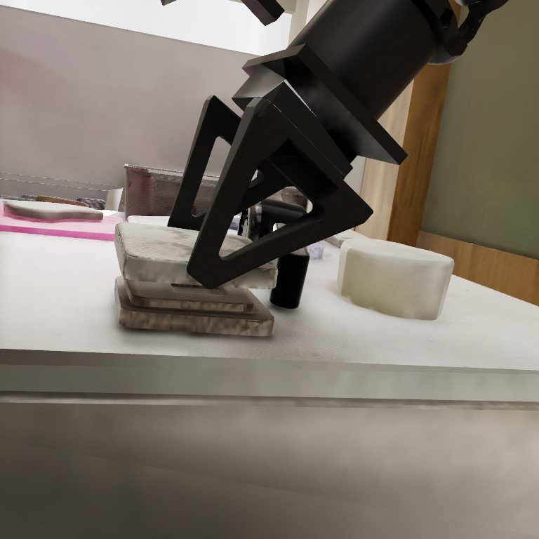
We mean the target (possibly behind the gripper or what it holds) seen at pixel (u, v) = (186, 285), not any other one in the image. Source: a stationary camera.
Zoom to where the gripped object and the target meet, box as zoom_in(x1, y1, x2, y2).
zoom_in(40, 130, 340, 430)
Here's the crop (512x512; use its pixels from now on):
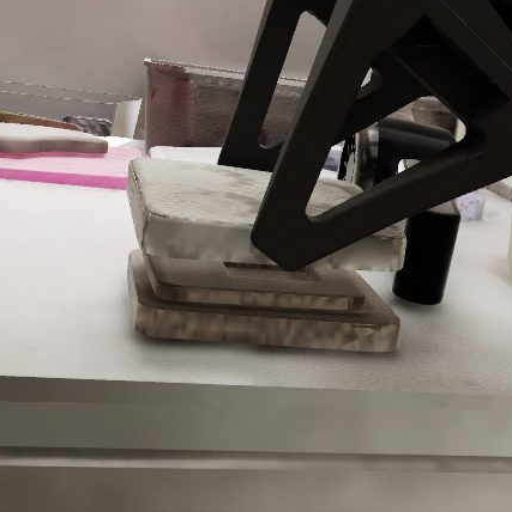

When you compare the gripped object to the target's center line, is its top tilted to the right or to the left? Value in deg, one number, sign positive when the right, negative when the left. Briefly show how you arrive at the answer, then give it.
Bottom at x=265, y=225
10 mm back along its center line: x=268, y=193
If it were straight, that would be at x=268, y=192
The difference has a component of 0.2 px to the right
At about 3.39 px/mm, that's 0.2 / 3.39 = 0.1 mm
Its top leans asin(0.1 / 10) = 1° that way, so its bottom points to the left
Answer: +1

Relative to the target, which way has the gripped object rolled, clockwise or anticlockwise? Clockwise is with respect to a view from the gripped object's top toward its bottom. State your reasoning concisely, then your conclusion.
Across its bottom, its midline runs from x=132, y=217 to x=385, y=233
Matched to the target, that would run from x=132, y=214 to x=387, y=235
So it's rolled about 4° anticlockwise
Answer: anticlockwise

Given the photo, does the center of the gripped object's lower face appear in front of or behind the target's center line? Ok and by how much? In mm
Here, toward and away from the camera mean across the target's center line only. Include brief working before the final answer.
Bottom at x=265, y=225, target at x=250, y=264
Gap along the axis ≈ 18.3 mm
Pushed straight on, it lands at x=258, y=284
Its miss has a component of 18.8 px toward the viewer
Scale that way ≈ 0.73 px/mm
Offset = 18.8 / 0.73 = 25.8 mm
Answer: 25.8 mm in front

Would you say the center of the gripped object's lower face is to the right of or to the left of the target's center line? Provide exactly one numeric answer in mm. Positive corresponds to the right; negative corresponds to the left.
+3.0

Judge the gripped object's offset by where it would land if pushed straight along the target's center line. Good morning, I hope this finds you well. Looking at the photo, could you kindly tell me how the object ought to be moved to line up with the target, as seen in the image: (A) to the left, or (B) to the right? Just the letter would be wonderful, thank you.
A

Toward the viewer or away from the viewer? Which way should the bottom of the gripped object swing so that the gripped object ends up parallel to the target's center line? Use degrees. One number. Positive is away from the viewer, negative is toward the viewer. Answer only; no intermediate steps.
-4

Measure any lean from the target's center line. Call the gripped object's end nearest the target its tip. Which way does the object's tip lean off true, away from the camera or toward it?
Away
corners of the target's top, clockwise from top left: x=144, y=236, x=330, y=251, x=372, y=297, x=147, y=282
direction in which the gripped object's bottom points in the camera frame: [-0.15, 0.96, 0.25]
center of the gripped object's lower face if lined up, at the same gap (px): x=256, y=210
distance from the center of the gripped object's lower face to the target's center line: 26.0 mm
